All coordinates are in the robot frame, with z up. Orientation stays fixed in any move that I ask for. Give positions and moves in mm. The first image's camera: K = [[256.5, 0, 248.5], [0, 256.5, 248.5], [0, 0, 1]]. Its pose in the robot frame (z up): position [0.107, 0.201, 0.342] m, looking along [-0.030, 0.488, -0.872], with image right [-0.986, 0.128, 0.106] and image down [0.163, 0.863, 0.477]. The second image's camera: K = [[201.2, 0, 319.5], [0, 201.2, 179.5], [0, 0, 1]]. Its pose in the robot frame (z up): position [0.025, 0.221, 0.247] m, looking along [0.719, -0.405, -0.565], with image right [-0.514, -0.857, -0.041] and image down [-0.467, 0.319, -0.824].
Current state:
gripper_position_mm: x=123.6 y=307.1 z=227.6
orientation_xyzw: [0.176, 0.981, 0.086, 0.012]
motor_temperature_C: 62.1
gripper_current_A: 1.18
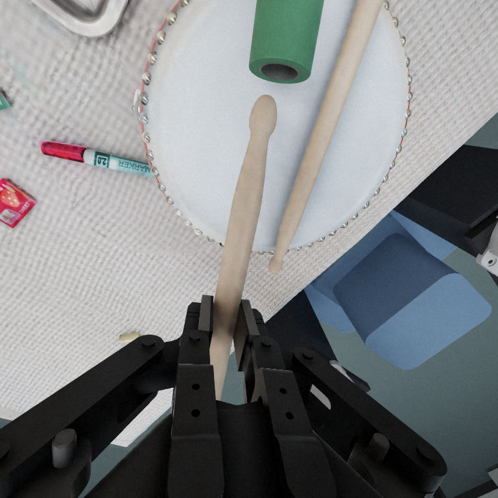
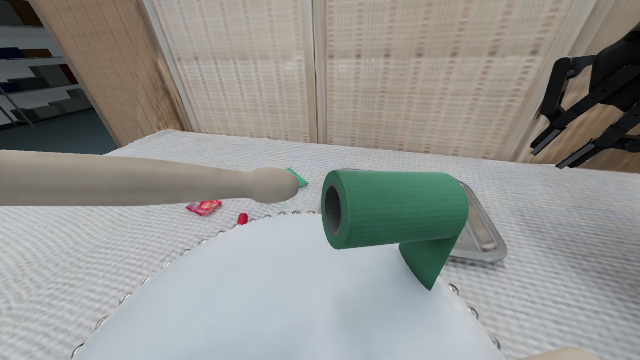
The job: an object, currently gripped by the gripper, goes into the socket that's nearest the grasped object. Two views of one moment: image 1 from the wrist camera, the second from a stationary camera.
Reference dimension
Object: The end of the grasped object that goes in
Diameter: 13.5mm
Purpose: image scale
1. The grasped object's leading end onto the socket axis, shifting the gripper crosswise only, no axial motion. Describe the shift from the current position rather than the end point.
x=-4.6 y=3.0 z=-7.4
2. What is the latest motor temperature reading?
62.1 C
